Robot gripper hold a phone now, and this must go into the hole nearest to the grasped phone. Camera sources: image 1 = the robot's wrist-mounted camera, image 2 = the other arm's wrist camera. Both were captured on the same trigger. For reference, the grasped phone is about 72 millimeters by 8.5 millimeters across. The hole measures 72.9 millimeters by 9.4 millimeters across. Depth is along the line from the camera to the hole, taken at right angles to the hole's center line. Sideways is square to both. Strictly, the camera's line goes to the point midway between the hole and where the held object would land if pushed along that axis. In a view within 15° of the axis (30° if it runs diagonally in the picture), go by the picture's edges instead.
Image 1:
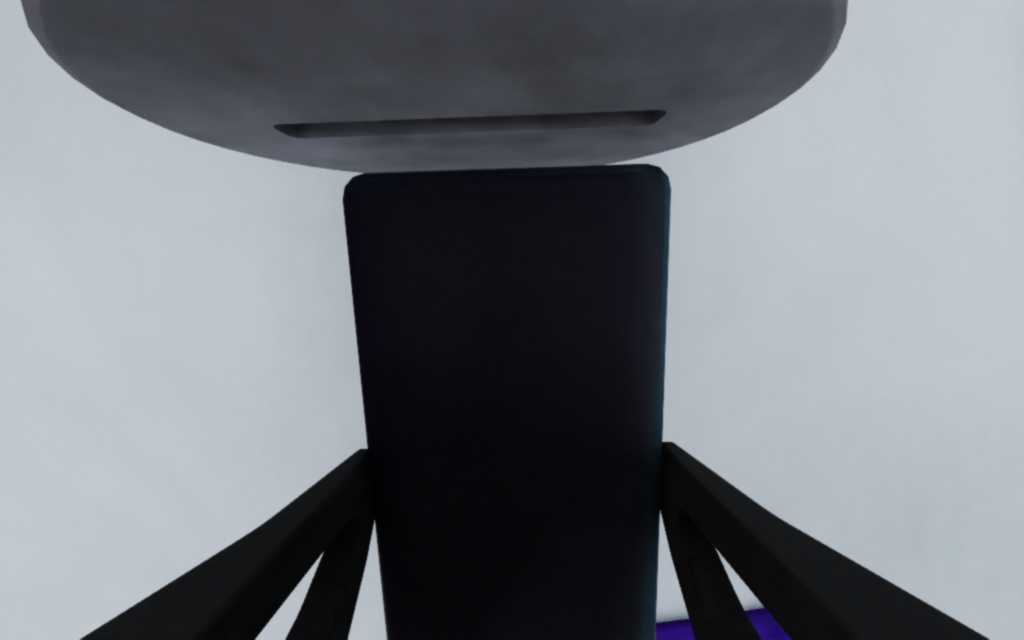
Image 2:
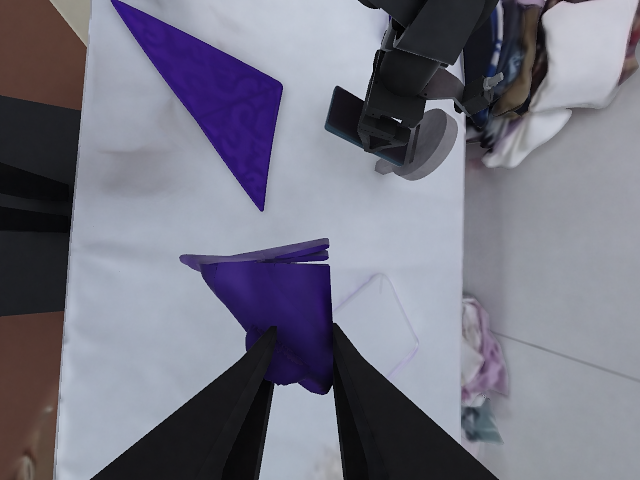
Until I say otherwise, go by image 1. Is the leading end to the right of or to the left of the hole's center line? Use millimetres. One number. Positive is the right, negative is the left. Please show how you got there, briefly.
Leading end at [506, 169], hole at [470, 125]
Gap along the axis ≈ 6.3 mm
Pushed straight in, it lands at [505, 140]
Its miss has a component of 33.6 px to the right
Scale that way ≈ 4.87 px/mm
Offset = 33.6 / 4.87 = 6.9 mm
Answer: +6.9

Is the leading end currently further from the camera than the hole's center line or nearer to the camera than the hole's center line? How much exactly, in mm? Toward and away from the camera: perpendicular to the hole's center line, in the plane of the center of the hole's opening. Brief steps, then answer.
Image 1: leading end at [506, 169], hole at [470, 125]
Image 2: leading end at [406, 148], hole at [414, 143]
Let g be the gap along the axis, d the offset away from image 1's camera, and s the offset to the right in image 1
s ≈ 6.9 mm
In image 1 it looks 9.1 mm out along the axis: 0.96 g + 0.27 d - 0.01 s = 9.1
In image 2 it looks 12.7 mm across the axis (down is positive): 0.65 d + 0.76 s = 12.7
Solving: g = 6.3 mm, d = 11.5 mm
Answer: further, 11.5 mm

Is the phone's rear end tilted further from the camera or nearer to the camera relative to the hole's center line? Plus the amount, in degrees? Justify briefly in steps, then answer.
If it were straight, the phone would be seen about 79° from end-on
It's seen about 81° from end-on
Its rear end leans 81 - 79 = 2° further from the camera, so its leading end points nearer to the camera
Answer: further, 2°
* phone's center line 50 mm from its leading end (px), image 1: [513, 385]
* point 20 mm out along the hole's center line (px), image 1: [475, 231]
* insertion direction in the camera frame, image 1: [-0.03, -0.99, -0.16]
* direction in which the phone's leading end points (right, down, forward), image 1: [-0.03, -0.98, -0.18]
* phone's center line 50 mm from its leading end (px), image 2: [383, 136]
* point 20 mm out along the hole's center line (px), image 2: [406, 138]
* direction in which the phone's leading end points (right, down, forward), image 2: [0.91, 0.25, 0.34]
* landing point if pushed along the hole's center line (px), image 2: [408, 150]

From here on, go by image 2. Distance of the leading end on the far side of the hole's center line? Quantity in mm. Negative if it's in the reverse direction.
+4.5
